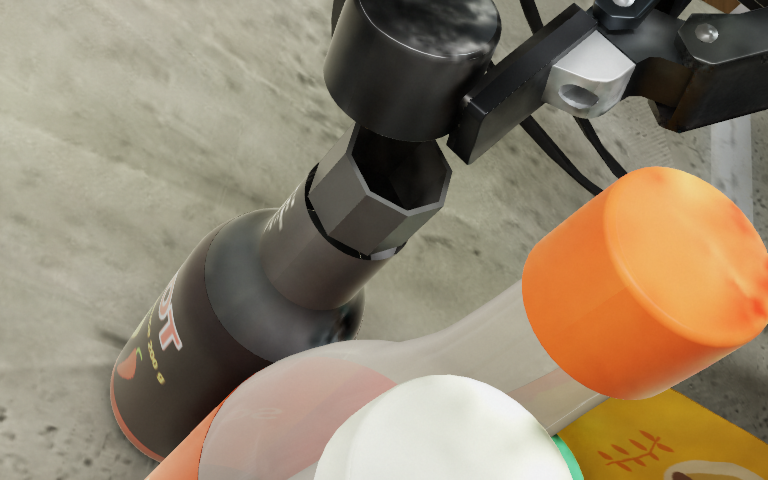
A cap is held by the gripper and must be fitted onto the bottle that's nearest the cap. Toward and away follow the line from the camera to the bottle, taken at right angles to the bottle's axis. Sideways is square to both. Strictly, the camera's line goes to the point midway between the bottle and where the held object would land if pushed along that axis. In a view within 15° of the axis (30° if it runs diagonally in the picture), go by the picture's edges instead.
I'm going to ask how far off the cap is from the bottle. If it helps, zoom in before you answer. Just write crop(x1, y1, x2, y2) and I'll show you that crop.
crop(190, 0, 510, 320)
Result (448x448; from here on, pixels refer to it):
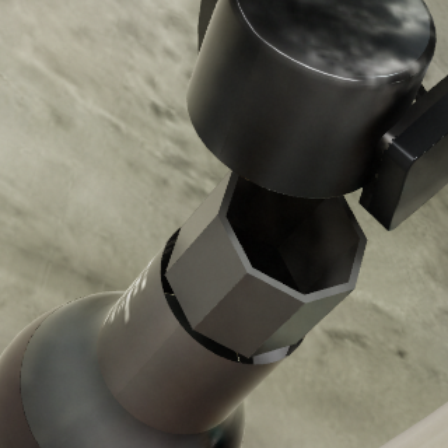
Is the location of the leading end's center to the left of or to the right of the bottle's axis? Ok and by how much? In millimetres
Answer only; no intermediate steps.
12 mm left
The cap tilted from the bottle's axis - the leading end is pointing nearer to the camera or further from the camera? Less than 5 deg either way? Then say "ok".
ok
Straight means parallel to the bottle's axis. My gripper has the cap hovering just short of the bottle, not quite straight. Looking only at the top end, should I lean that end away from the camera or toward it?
Toward the camera.
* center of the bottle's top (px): (294, 227)
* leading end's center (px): (287, 121)
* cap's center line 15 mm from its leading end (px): (317, 50)
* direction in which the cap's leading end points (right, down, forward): [-0.30, 0.62, 0.73]
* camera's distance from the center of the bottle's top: 28.7 cm
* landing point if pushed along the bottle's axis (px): (232, 184)
